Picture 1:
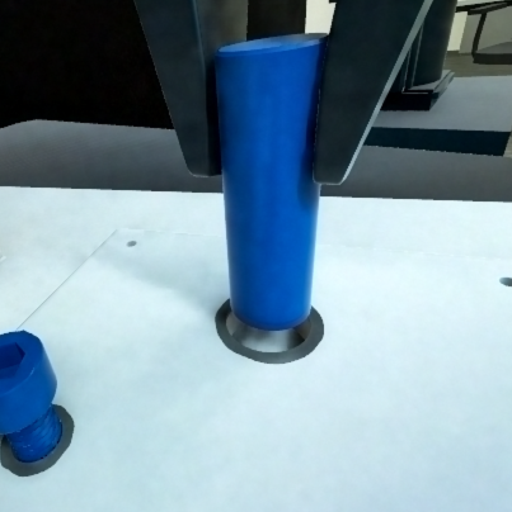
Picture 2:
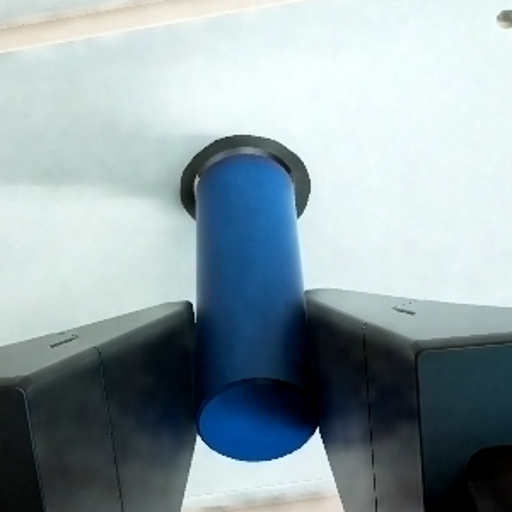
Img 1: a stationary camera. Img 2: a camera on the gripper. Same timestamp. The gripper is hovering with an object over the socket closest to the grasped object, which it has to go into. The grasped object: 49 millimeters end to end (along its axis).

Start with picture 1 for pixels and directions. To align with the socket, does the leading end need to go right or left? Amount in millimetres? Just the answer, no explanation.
left, 0.5 mm
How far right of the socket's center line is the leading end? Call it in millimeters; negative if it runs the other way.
0.5
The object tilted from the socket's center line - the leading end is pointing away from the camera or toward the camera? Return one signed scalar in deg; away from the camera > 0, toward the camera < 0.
0
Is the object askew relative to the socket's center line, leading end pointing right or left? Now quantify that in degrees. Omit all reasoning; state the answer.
0°
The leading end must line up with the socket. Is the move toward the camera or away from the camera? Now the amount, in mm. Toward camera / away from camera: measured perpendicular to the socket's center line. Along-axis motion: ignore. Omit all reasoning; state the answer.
toward, 1.7 mm
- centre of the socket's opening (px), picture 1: (267, 321)
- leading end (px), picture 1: (269, 305)
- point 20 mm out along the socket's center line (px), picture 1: (266, 240)
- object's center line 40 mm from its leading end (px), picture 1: (269, 109)
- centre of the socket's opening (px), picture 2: (245, 189)
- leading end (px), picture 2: (244, 191)
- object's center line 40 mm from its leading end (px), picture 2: (253, 370)
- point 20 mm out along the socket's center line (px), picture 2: (248, 267)
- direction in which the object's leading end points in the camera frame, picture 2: [-0.04, -0.58, 0.82]
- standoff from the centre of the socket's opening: 3.0 mm
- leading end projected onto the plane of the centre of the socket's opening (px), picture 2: (244, 180)
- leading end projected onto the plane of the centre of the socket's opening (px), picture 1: (269, 315)
